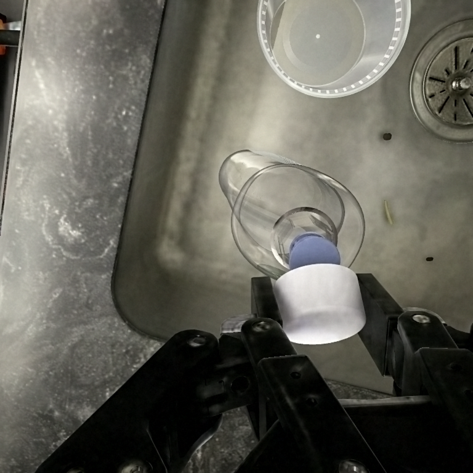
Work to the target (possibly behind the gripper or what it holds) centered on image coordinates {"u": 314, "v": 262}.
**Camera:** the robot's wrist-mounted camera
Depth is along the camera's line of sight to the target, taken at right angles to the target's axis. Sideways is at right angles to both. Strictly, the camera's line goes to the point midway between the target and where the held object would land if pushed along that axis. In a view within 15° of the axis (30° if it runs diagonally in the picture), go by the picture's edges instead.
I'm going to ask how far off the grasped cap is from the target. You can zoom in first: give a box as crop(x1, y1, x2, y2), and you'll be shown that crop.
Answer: crop(240, 240, 400, 400)
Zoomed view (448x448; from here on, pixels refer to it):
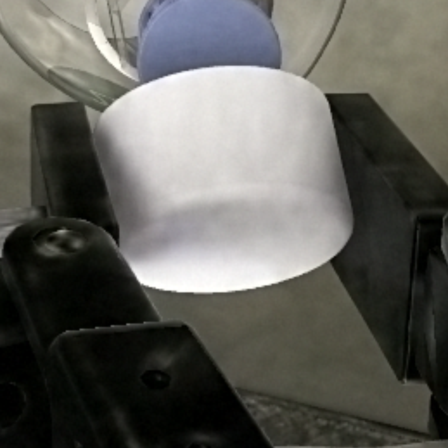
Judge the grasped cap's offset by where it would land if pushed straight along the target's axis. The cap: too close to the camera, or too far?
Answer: Too far
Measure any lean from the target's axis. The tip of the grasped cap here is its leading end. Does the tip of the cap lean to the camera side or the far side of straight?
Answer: It leans to the camera side, by 38°.
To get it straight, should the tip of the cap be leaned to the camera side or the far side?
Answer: Lean it 38° to the far side.
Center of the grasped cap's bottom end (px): (209, 127)
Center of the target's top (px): (209, 61)
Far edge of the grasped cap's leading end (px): (251, 171)
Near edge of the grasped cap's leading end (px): (161, 76)
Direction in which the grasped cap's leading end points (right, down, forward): [-0.05, -0.81, 0.58]
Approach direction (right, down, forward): [0.02, -0.25, 0.97]
